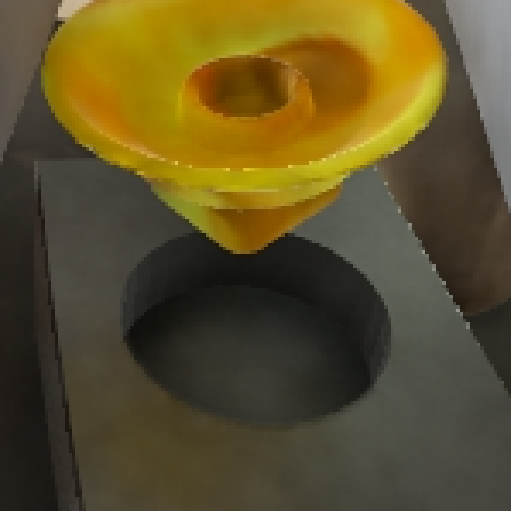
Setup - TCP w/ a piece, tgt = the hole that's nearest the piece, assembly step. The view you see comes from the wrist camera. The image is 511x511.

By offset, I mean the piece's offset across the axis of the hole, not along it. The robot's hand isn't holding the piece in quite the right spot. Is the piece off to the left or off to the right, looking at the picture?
It's off to the left.

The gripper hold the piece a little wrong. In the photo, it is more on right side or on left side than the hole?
Left side

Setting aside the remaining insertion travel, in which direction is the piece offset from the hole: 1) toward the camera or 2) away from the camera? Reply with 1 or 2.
2

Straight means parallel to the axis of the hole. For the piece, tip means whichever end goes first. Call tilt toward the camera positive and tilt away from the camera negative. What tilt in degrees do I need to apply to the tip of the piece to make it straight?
+2°

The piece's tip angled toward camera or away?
away

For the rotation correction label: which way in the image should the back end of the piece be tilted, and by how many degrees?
Right, 8°

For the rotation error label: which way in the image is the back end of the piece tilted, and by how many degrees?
Left, 8°

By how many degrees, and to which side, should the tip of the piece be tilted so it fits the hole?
8° to the left
